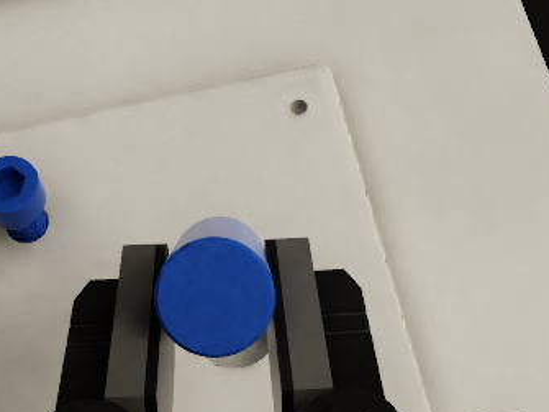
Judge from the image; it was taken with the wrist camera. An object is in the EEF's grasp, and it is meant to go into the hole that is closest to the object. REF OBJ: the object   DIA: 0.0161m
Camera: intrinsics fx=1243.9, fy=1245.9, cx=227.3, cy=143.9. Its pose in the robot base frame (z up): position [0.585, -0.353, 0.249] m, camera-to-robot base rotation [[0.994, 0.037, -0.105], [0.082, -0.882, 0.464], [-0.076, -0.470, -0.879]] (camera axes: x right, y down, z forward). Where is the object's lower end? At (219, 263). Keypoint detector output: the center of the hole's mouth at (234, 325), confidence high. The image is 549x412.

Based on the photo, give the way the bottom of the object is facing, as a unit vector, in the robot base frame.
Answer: [-0.10, 0.46, -0.88]
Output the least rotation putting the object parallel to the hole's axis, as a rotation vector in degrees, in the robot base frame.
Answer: [-28, -6, 0]
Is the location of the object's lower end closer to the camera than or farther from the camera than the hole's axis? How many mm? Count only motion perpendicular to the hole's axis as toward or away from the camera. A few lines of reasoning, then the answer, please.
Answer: Bottom at (219, 263), hole at (234, 325)
Gap along the axis ≈ 35.9 mm
Pushed straight in, it lands at (234, 333)
Its miss has a component of 7.5 px closer to the camera
Scale that way ≈ 4.8 px/mm
Offset = 7.5 / 4.8 = 1.6 mm
So: Closer, 1.6 mm
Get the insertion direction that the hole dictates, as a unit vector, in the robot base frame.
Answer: [0.00, 0.00, -1.00]
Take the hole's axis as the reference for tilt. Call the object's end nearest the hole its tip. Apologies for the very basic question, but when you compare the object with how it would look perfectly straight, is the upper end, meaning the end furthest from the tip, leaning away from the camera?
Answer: No
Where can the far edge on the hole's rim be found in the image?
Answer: (226, 285)
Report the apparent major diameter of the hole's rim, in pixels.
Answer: 87 px
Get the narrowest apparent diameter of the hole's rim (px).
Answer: 82 px
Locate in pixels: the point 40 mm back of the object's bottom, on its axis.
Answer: (215, 289)
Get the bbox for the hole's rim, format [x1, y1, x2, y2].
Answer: [191, 284, 278, 367]
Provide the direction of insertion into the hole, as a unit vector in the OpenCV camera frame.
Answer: [0.08, 0.47, 0.88]
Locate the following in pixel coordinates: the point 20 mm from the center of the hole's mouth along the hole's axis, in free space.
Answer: (226, 288)
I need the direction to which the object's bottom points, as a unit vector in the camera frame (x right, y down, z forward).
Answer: [0.01, 0.00, 1.00]
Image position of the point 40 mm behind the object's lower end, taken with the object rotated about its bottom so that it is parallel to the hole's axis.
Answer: (196, 155)
